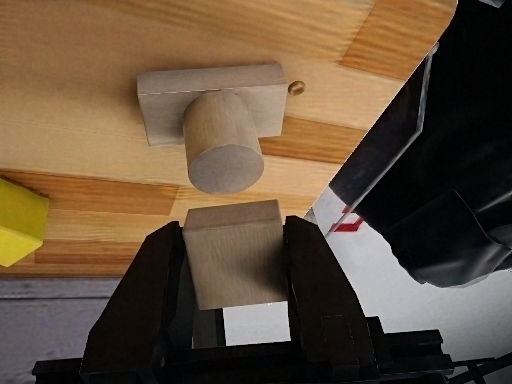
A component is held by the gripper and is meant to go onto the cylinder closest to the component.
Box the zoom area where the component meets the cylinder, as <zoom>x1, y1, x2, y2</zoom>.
<zoom>100, 70, 320, 290</zoom>
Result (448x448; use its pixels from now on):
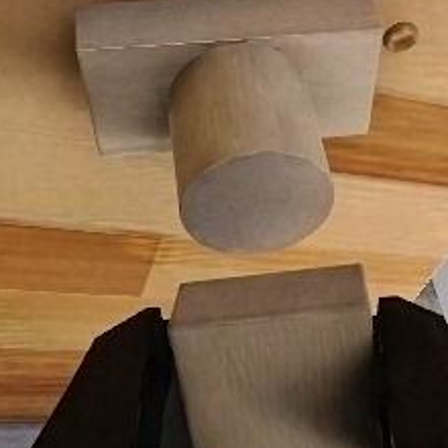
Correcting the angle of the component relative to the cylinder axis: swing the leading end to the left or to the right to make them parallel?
Left
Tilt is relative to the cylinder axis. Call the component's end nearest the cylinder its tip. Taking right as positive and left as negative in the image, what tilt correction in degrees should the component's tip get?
-6°
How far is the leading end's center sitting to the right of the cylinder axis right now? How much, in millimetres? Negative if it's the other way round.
-0.5
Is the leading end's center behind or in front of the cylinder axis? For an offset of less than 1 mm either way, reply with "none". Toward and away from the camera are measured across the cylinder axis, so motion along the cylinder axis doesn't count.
Behind
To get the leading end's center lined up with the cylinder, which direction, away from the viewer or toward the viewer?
Toward
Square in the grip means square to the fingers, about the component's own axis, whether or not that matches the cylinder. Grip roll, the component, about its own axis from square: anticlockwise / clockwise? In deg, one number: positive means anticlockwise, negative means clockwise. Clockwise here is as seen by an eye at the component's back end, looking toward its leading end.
2
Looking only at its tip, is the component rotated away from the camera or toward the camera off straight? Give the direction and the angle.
Away from the camera, 29°
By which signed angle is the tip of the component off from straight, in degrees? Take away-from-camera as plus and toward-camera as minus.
+29°
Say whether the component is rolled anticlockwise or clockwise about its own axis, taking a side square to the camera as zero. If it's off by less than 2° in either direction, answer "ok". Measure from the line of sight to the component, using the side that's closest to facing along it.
Anticlockwise
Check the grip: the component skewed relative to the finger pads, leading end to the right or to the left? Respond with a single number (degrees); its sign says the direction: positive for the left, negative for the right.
0
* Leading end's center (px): [282, 352]
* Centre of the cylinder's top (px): [258, 207]
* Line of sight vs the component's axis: 31°
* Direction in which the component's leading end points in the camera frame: [-0.02, -0.40, 0.91]
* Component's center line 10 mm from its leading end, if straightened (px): [292, 406]
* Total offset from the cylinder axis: 2.4 mm
